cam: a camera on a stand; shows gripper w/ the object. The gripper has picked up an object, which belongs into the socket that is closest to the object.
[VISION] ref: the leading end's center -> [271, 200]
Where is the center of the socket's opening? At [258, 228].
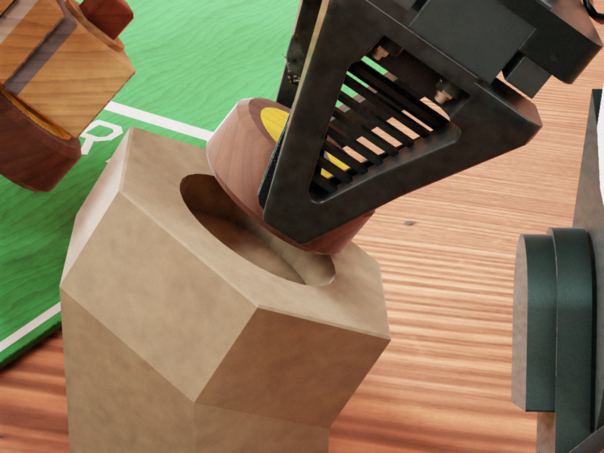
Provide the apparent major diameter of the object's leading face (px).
166
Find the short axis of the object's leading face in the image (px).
53
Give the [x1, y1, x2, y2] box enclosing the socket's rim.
[179, 173, 334, 286]
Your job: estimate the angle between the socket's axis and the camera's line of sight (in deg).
70
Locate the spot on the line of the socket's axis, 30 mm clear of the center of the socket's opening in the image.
[312, 145]
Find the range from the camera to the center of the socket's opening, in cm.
52.3 cm
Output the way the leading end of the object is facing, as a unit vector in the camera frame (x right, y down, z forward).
[-0.61, 0.73, 0.32]
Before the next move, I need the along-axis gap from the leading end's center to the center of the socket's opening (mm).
3.4
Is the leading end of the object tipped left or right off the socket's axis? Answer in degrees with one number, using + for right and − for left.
-6
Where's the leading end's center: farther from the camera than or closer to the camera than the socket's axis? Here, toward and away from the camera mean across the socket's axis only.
Farther
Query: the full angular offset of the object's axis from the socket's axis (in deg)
6
